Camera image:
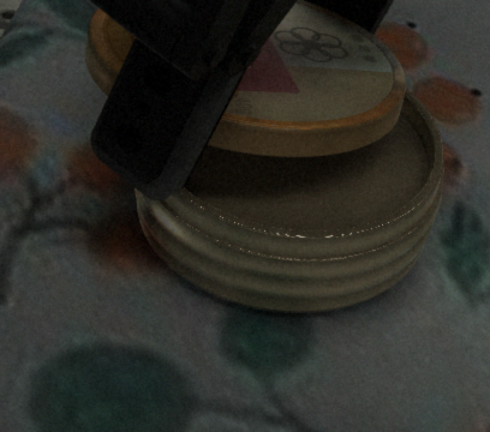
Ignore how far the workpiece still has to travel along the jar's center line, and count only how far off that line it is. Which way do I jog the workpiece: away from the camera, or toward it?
toward

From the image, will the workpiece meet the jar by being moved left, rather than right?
No

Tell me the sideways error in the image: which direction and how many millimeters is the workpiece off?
Left, 13.3 mm

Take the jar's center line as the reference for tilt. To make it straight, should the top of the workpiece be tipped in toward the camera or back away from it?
It should be tipped 10.9 degrees in toward the camera.

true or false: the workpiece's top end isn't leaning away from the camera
false

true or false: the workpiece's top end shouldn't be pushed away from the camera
true

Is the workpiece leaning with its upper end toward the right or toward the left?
Its upper end is leaning toward the right.

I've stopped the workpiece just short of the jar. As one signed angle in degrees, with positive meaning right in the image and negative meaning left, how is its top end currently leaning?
3.5°
